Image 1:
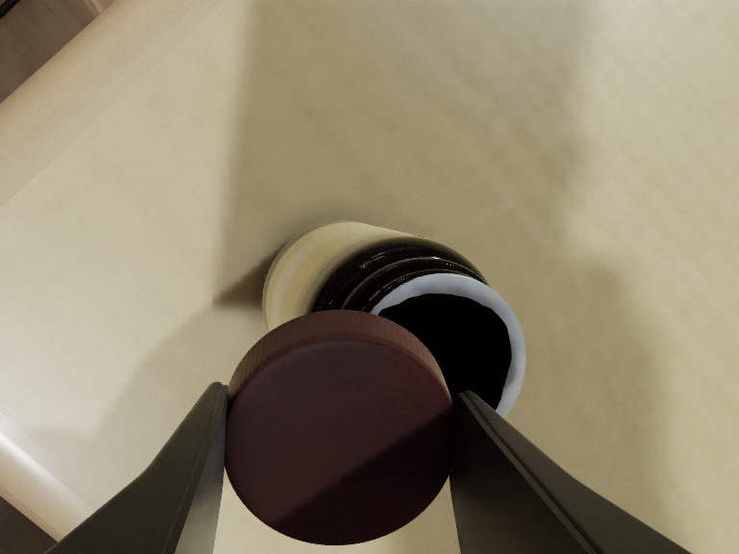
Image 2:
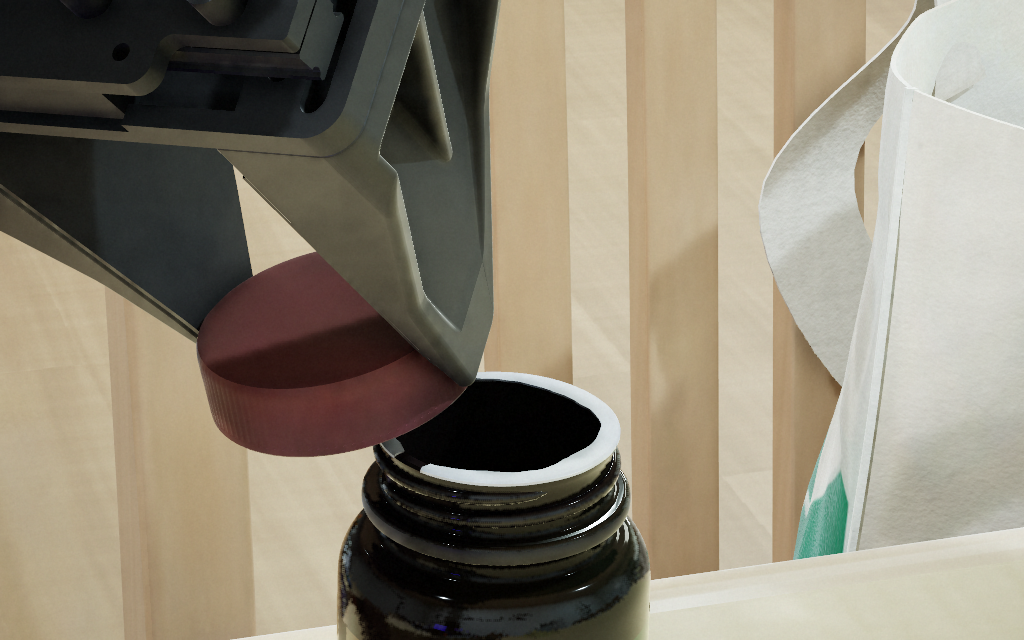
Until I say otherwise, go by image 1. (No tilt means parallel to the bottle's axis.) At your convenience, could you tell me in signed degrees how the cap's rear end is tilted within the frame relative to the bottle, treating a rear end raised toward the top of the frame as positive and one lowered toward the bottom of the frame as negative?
-10°
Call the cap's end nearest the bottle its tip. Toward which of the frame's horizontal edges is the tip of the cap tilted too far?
Toward the top edge
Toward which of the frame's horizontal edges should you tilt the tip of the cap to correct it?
Toward the bottom edge
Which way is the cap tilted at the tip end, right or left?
Right
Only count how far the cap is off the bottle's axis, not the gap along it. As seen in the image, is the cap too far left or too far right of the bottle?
Too far left
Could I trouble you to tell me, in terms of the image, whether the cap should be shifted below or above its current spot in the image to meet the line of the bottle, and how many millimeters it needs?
Above, 6.4 mm
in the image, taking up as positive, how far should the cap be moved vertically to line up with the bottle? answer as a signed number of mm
+6.4 mm
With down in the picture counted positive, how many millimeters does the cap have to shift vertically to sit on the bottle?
-6.4 mm
